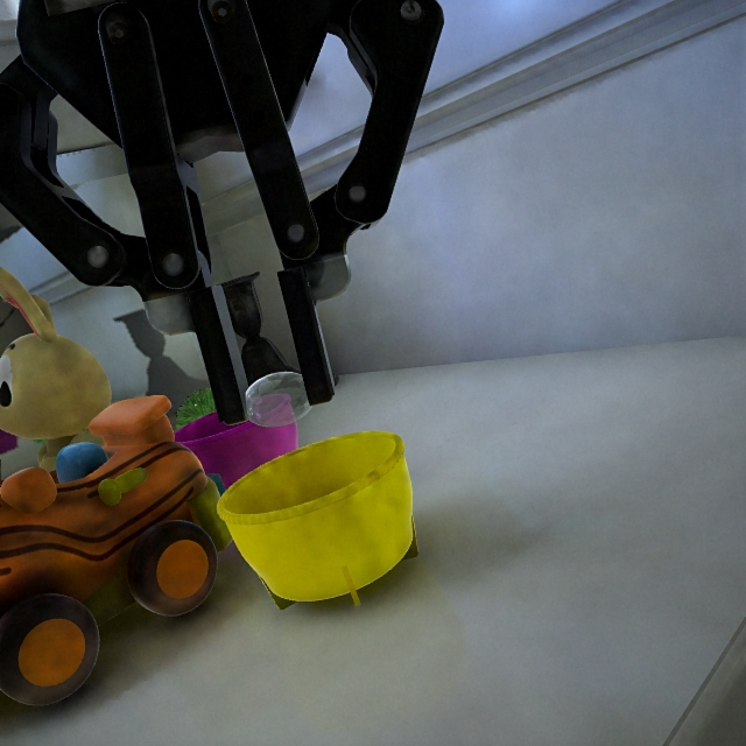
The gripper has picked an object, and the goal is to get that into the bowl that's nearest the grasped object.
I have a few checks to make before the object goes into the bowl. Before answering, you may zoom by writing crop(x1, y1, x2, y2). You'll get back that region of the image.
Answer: crop(180, 310, 570, 700)
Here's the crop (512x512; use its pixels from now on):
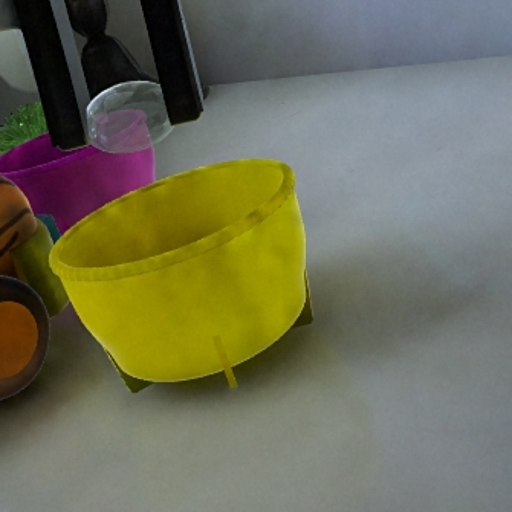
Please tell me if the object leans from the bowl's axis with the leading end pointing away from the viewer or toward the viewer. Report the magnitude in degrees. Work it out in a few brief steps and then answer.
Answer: If it were straight, the object would be seen about 79° from end-on
It's seen about 52° from end-on
Its top leans 79 - 52 = 27° toward the viewer, so its leading end points away from the viewer
Answer: away, 27°
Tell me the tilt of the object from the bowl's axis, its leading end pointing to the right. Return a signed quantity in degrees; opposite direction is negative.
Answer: -1
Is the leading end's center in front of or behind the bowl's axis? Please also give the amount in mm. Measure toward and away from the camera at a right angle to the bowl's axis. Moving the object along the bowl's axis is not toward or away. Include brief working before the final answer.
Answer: Leading end at (133, 125), bowl at (170, 209)
Gap along the axis ≈ 23.0 mm
Pushed straight in, it lands at (168, 220)
Its miss has a component of 9.5 px toward the viewer
Scale that way ≈ 1.28 px/mm
Offset = 9.5 / 1.28 = 7.4 mm
Answer: in front, 7.4 mm
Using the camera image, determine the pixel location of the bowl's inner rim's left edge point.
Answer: (57, 252)
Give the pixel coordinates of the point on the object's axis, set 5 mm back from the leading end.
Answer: (127, 107)
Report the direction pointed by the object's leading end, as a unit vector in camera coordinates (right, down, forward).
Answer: [0.18, 0.78, 0.60]
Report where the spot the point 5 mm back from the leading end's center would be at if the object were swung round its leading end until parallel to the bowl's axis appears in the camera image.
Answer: (125, 103)
